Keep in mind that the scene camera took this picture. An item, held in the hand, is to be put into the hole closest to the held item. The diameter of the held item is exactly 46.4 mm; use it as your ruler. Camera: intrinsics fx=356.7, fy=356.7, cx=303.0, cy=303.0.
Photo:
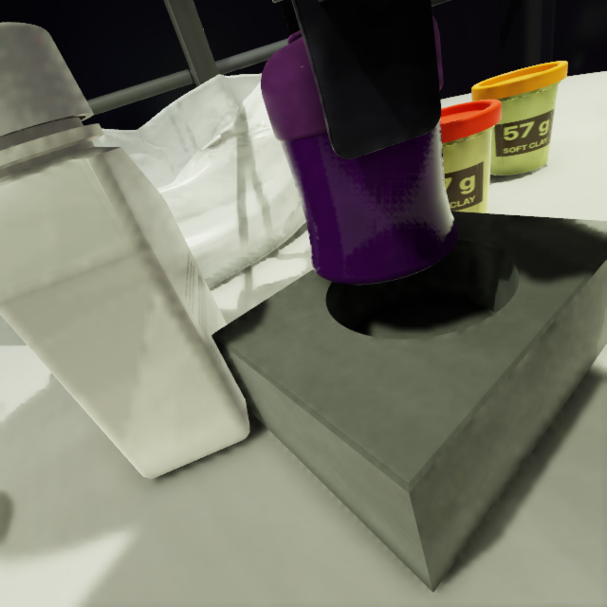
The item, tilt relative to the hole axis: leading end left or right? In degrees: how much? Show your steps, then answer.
Leading end at [381, 248]
20 mm back along its center line: [369, 188]
If it were straight, that would be at [369, 188]
The difference has a component of 0.1 px left
At about 3.46 px/mm, that's 0.1 / 3.46 = 0.0 mm
Its tail end leans asin(0.0 / 20) = 0° that way
So: 0 degrees
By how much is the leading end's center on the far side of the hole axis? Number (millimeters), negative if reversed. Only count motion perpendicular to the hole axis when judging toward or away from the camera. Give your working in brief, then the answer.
Leading end at [381, 248], hole at [413, 280]
Gap along the axis ≈ 1.5 mm
Pushed straight in, it lands at [381, 252]
Its miss has a component of 33.1 px to the far side
Scale that way ≈ 1.56 px/mm
Offset = 33.1 / 1.56 = 21.2 mm
So: 21.2
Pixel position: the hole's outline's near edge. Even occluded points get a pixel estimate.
[427, 337]
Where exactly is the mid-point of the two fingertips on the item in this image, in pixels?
[363, 143]
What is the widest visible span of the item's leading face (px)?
149
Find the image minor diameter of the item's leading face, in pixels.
61
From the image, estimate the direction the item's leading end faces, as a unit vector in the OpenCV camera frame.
[0.28, 0.82, 0.50]
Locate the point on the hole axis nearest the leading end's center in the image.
[412, 275]
